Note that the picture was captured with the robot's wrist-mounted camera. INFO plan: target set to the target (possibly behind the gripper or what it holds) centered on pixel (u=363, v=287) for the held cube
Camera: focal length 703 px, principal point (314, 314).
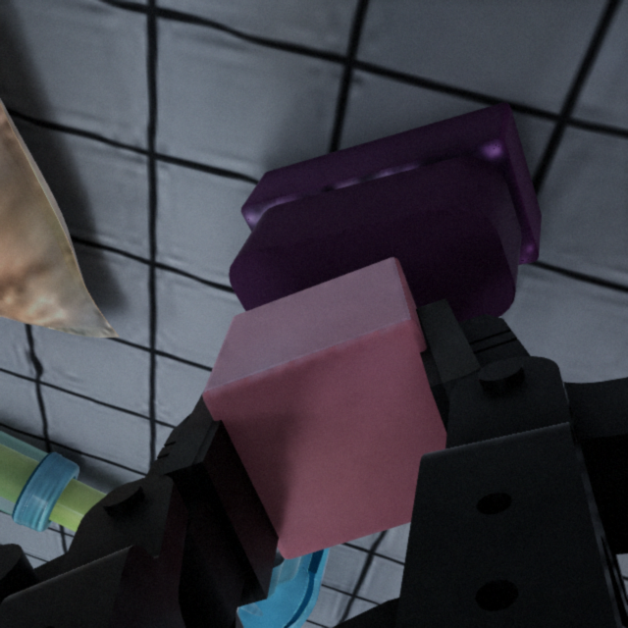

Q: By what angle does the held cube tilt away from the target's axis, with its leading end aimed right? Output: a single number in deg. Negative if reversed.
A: -8.2
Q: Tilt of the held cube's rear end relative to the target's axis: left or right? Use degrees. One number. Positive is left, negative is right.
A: -8.2
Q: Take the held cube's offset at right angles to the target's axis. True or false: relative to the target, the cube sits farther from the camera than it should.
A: True
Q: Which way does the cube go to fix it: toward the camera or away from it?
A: Toward the camera, 3 mm.
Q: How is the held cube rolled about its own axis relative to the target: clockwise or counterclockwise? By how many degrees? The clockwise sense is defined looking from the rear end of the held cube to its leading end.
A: 0.5° counterclockwise
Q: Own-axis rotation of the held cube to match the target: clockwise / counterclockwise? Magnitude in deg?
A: 0.5° clockwise
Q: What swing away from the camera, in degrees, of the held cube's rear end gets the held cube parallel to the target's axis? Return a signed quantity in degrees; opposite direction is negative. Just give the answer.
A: +23.3
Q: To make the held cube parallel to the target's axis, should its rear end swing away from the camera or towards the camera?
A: Away
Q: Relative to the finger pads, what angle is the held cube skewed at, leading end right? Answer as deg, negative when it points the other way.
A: 0.0
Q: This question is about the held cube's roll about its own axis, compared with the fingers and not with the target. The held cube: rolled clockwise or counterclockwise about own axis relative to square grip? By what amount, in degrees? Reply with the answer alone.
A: 0.6° counterclockwise
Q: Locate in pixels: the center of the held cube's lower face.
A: (343, 359)
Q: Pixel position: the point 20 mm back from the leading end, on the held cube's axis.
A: (344, 409)
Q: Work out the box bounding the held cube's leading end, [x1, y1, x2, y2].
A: [230, 253, 451, 454]
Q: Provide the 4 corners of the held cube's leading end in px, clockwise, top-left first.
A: (230, 315), (396, 253), (451, 401), (295, 454)
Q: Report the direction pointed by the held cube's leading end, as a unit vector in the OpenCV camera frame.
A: [0.03, -0.35, 0.94]
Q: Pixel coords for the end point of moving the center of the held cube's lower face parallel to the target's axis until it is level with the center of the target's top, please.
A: (364, 299)
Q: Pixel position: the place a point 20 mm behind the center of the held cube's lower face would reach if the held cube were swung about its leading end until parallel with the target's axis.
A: (314, 439)
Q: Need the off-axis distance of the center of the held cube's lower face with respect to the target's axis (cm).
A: 0.3
